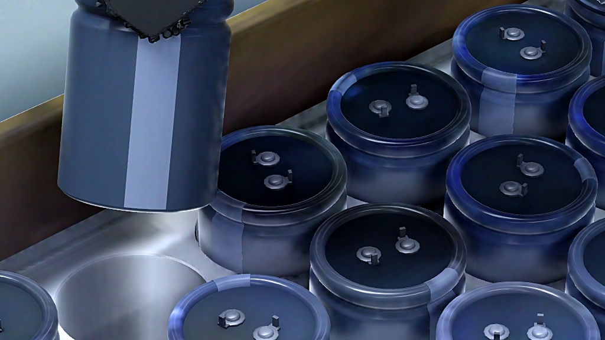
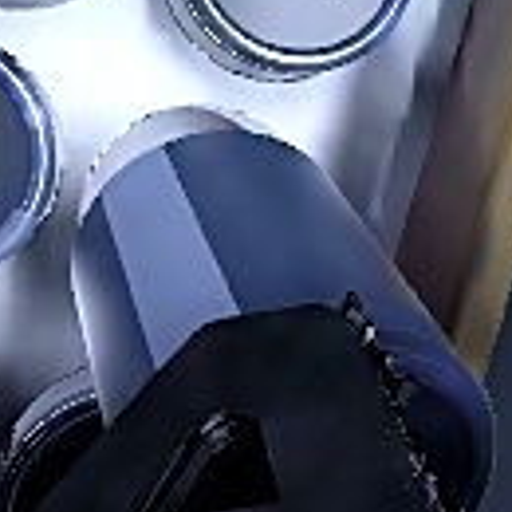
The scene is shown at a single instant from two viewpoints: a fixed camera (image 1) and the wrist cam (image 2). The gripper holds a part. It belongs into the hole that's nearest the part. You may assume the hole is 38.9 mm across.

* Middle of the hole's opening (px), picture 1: (134, 301)
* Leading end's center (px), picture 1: (136, 194)
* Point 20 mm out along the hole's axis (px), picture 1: (130, 237)
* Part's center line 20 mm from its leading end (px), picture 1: (143, 112)
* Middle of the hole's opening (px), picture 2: (201, 221)
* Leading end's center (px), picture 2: (213, 251)
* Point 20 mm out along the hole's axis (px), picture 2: (215, 235)
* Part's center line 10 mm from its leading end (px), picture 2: (231, 290)
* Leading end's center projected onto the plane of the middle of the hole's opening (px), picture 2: (189, 224)
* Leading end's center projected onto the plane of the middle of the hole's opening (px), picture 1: (142, 303)

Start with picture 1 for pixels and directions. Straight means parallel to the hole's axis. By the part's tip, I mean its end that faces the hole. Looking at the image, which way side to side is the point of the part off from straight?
Left

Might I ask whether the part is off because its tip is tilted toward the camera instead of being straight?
Yes

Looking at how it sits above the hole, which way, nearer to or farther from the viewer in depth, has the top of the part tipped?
Away from the viewer

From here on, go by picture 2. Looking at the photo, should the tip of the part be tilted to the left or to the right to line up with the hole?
To the right.

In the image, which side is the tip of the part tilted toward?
Left
